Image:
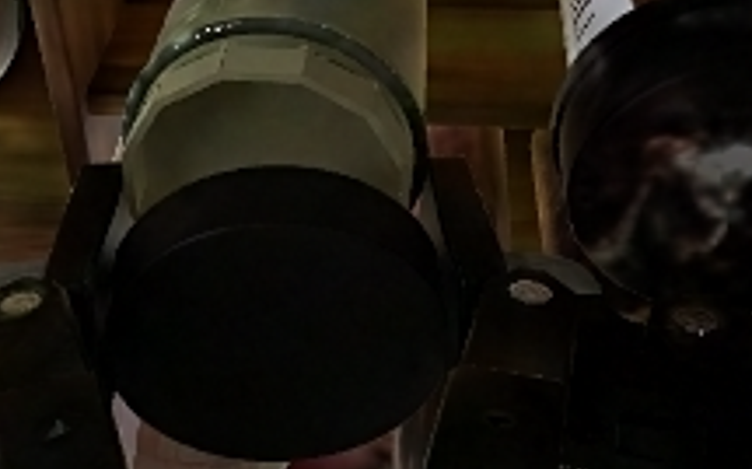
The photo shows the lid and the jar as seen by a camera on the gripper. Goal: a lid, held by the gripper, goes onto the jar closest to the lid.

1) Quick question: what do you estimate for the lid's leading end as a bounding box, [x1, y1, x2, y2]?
[108, 164, 442, 403]
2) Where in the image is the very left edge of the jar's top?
[120, 165]
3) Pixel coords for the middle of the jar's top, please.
[264, 193]
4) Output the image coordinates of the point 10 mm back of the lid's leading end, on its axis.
[276, 345]
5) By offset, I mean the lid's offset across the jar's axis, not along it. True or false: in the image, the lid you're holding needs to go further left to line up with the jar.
True
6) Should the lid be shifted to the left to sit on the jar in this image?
Yes
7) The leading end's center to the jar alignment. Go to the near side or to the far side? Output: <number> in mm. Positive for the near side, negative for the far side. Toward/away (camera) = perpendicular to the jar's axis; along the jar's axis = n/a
12.5
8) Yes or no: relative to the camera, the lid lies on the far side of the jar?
Yes
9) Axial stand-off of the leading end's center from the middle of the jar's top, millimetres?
7.8 mm
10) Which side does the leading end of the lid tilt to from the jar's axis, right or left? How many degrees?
Left, 8°
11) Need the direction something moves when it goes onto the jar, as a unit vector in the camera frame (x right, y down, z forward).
[0.13, -0.57, 0.81]
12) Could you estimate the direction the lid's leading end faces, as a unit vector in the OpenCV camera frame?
[-0.01, -0.59, 0.81]
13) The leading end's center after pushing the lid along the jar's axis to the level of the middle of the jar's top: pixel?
[281, 259]
